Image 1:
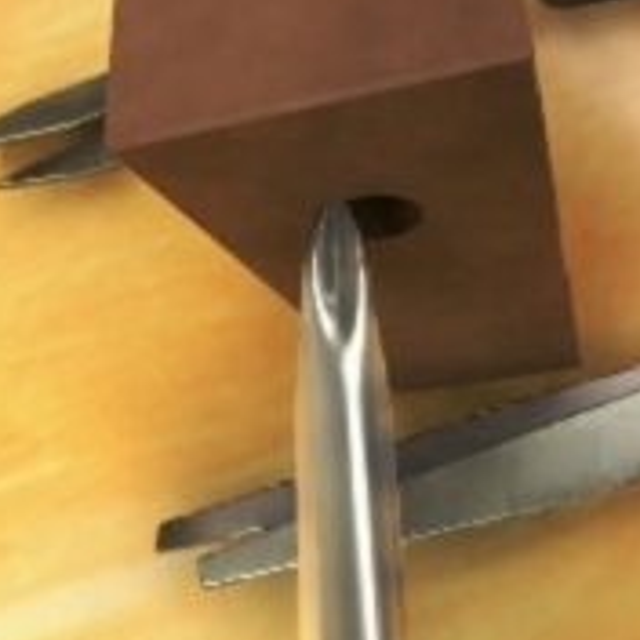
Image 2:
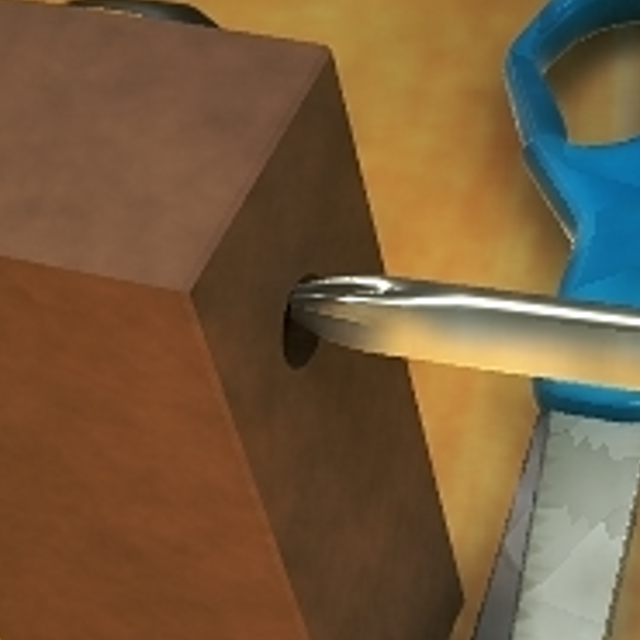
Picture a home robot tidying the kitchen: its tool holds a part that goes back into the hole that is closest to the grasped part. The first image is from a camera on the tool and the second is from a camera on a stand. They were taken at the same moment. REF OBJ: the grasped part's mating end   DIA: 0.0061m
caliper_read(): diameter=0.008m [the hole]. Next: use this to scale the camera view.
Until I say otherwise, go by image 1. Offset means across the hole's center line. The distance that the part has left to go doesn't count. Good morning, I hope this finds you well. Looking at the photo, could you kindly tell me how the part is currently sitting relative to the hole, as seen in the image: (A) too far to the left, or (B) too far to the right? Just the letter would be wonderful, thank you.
A
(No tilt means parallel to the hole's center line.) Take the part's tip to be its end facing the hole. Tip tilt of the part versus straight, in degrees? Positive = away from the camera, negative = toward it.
+4°
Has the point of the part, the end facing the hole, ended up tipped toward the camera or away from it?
Away from it
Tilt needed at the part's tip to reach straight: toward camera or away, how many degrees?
Toward, 4°
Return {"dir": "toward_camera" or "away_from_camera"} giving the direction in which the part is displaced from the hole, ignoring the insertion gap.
{"dir": "toward_camera"}
